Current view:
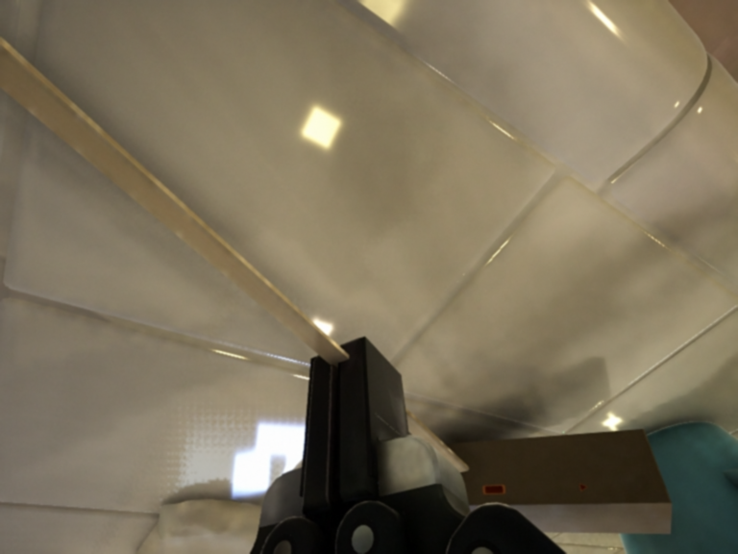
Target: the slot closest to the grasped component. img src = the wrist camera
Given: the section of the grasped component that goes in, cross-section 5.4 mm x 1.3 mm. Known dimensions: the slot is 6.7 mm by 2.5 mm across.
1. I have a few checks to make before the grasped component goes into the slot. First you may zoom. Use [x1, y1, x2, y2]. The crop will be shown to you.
[420, 400, 530, 510]
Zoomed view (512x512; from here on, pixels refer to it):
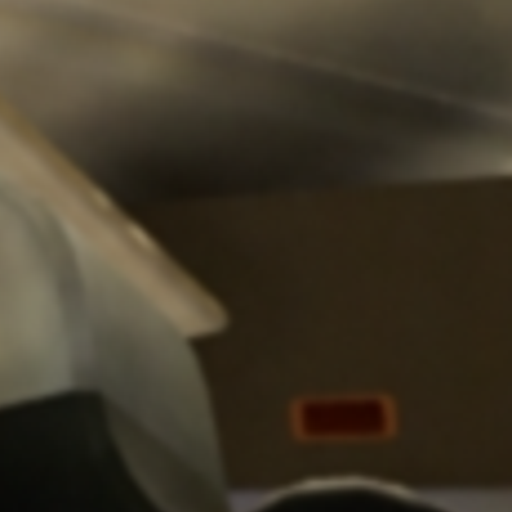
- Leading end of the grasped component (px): (199, 326)
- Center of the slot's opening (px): (342, 417)
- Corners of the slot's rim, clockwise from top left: (300, 402), (383, 399), (386, 433), (303, 435)
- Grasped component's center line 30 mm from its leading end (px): (52, 196)
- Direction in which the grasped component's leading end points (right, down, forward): [0.50, 0.61, 0.62]
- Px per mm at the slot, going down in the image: 13.6
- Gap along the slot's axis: 9.6 mm
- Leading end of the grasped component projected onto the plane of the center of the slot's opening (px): (233, 368)
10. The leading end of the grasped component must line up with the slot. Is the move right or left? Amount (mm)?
Right, 8.1 mm
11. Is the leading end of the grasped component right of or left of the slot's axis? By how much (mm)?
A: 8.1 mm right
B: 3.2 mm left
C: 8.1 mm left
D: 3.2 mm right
C
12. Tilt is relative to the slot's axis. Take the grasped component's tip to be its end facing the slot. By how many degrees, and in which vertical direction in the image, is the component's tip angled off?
3° up
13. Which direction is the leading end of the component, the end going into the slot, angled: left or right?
right
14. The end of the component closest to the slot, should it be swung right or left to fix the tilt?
It should be swung left.
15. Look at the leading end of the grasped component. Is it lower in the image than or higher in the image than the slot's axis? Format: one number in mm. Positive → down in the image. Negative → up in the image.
-5.1
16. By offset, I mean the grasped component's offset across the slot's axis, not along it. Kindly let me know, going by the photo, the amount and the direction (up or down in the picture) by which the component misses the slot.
Up, 5.1 mm
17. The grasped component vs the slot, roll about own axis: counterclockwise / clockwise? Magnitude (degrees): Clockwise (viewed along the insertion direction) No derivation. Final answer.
Counterclockwise, 8°
